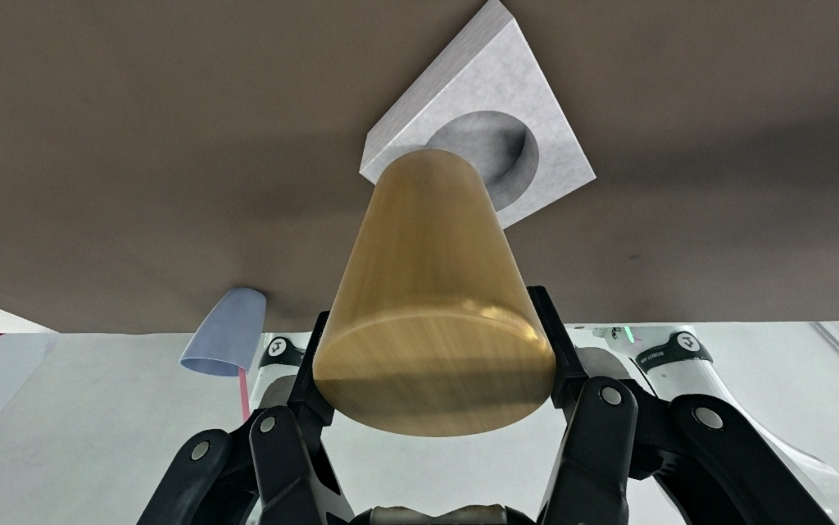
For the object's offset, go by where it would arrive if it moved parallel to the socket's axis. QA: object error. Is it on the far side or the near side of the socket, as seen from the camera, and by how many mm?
Far side, 5.4 mm
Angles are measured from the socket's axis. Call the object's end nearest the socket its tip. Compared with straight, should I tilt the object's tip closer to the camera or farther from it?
Closer to the camera.
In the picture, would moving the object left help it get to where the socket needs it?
No
